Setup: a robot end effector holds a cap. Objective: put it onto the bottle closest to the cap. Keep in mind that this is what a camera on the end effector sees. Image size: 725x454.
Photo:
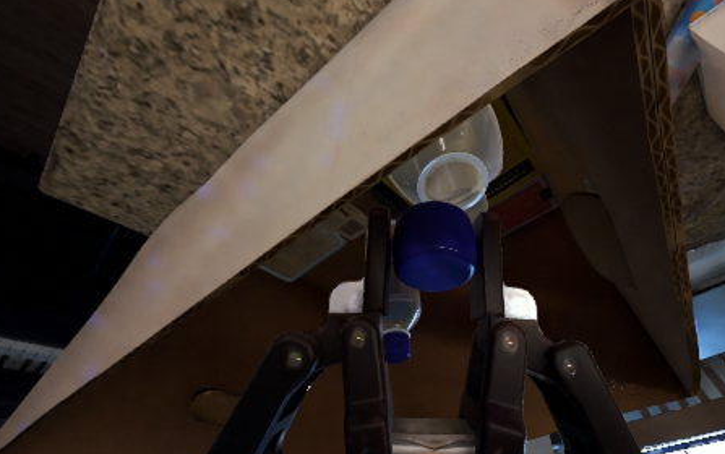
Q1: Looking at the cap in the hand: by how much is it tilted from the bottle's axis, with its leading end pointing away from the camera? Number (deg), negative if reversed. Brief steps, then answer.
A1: If it were straight, the cap would be seen about 44° from end-on
It's seen about 50° from end-on
Its tail end leans 50 - 44 = 6° further from the camera, so its leading end points nearer to the camera
Final answer: -6
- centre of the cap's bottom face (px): (433, 226)
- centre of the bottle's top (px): (461, 211)
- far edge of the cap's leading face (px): (441, 248)
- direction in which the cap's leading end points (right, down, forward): [0.00, -0.78, 0.62]
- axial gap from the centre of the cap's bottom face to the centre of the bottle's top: 7.5 mm
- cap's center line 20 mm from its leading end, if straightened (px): (441, 265)
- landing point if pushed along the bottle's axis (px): (430, 214)
